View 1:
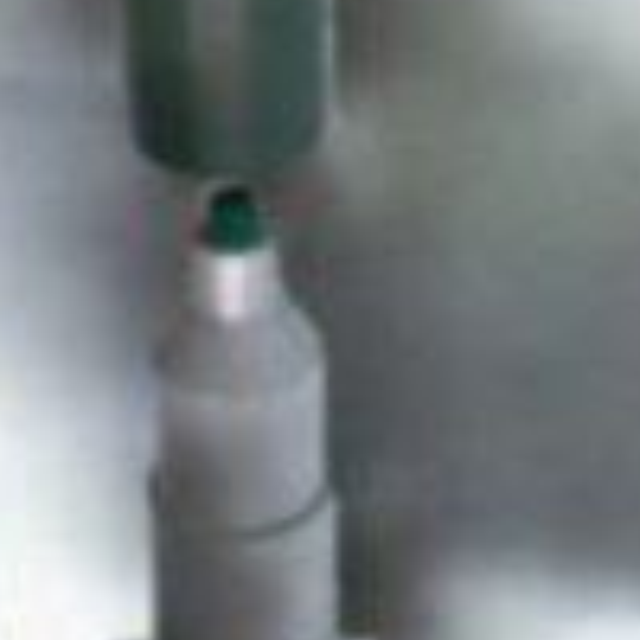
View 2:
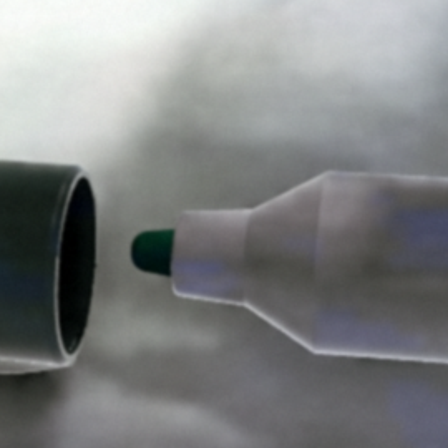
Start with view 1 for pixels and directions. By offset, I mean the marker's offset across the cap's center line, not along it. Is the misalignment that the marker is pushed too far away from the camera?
No
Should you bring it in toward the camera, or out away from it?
Out away from it
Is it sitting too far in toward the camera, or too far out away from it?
Too far in toward the camera
